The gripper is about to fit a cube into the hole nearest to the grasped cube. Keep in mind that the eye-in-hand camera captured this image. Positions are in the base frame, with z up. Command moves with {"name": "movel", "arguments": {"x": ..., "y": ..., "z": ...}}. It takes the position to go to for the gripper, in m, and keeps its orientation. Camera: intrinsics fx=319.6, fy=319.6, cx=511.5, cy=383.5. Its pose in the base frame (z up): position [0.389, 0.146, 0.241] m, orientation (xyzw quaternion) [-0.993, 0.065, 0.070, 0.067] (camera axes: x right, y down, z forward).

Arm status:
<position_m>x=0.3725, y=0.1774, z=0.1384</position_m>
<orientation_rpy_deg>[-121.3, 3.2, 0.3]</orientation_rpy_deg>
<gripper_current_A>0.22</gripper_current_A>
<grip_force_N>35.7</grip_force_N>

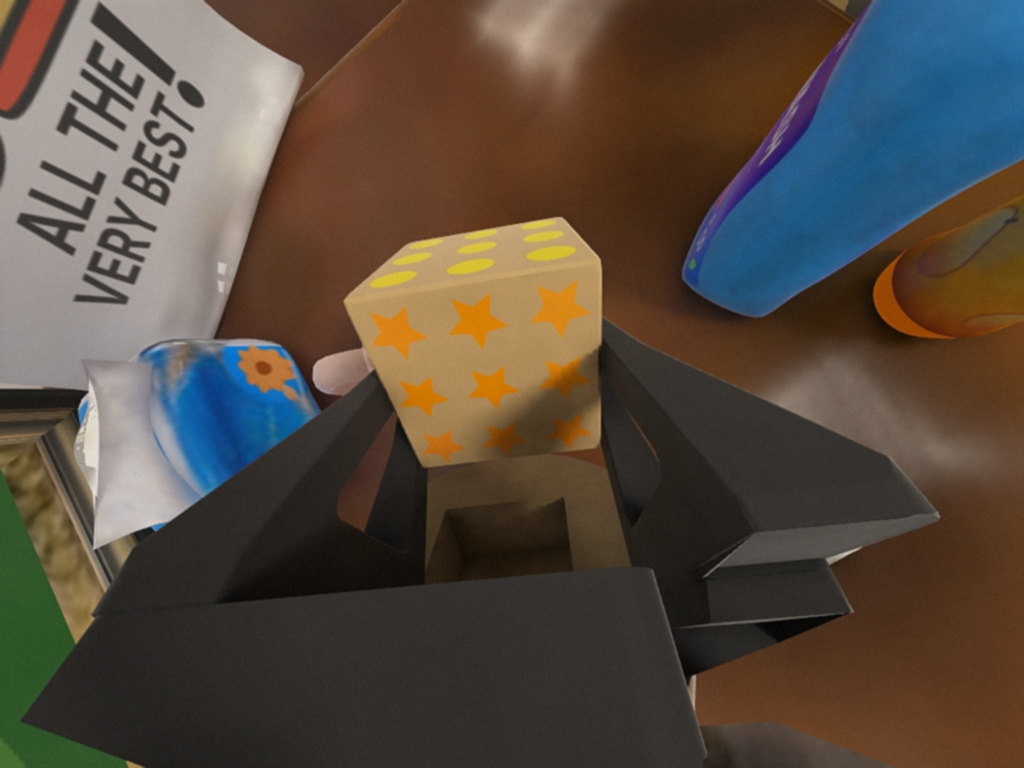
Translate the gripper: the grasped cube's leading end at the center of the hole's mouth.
{"name": "movel", "arguments": {"x": 0.3593, "y": 0.1207, "z": 0.1273}}
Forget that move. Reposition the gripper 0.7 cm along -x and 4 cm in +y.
{"name": "movel", "arguments": {"x": 0.3655, "y": 0.2174, "z": 0.1384}}
